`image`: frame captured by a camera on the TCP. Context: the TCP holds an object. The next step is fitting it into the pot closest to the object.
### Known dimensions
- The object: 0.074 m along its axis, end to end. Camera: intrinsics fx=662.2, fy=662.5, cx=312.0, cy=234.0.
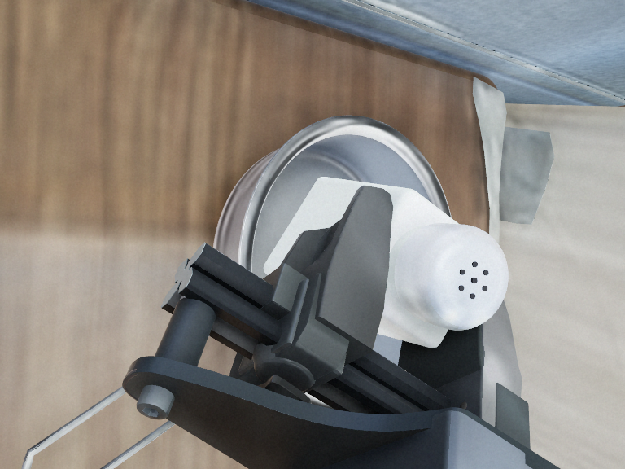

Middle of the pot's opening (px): [363, 264]
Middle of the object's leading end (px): [333, 251]
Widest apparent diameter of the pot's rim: 277 px
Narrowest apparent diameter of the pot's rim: 200 px
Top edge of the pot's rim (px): [366, 127]
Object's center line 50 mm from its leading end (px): [414, 268]
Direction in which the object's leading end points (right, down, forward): [-0.35, -0.05, 0.93]
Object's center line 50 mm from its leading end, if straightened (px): [467, 252]
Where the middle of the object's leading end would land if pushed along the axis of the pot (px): [309, 251]
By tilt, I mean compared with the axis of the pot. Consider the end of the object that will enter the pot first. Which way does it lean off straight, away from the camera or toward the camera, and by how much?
Away from the camera, 19°
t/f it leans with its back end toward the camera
true
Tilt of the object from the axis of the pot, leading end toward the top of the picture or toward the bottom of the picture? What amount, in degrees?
Up, 5°
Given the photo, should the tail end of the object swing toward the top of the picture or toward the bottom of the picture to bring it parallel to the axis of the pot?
Up
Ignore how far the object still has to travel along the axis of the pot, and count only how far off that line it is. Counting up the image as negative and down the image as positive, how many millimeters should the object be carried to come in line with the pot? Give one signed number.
+3.8 mm
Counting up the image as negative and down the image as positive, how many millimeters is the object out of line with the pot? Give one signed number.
-3.8 mm
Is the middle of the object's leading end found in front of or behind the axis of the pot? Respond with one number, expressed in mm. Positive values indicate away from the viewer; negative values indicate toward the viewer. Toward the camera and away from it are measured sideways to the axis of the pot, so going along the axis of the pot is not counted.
-24.0
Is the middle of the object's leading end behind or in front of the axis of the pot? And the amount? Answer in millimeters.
In front, 24.0 mm
